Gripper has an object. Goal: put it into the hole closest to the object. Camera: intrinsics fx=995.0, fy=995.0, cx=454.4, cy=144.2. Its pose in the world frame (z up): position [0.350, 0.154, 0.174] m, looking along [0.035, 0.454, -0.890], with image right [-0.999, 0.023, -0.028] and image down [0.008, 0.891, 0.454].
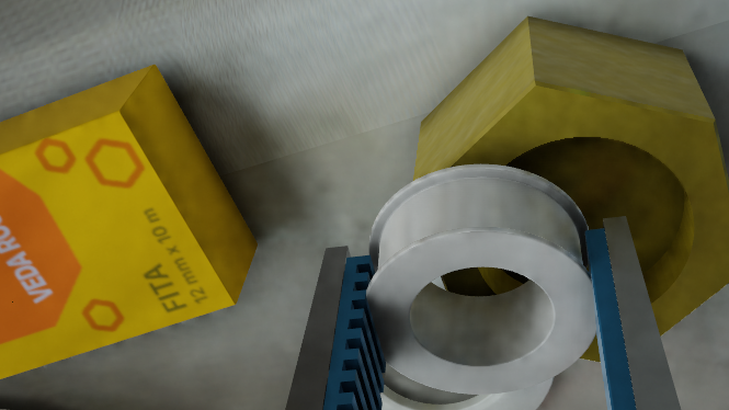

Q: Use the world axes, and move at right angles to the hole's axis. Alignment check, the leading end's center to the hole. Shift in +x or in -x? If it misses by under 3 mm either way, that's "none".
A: -x
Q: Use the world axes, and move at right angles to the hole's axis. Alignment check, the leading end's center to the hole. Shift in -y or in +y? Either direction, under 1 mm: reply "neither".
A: neither
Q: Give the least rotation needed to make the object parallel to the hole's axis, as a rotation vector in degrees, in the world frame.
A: [11, 1, 0]
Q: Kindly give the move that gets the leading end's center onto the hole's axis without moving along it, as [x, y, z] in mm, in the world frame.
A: [-17.3, 0.1, 0.0]
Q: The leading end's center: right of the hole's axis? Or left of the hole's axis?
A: Left
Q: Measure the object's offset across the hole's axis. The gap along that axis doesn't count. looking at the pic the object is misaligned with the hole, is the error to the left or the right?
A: to the left
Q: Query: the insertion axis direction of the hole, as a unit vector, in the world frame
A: [0.00, 0.00, -1.00]
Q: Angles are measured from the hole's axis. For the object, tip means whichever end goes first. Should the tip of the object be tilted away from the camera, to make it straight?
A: Yes
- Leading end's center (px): (479, 249)
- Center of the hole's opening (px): (581, 236)
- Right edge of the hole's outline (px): (694, 228)
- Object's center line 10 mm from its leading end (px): (480, 293)
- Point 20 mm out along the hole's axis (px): (593, 307)
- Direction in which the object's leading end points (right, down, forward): [0.00, -0.61, 0.79]
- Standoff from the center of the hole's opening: 4.0 mm
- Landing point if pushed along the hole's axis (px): (479, 236)
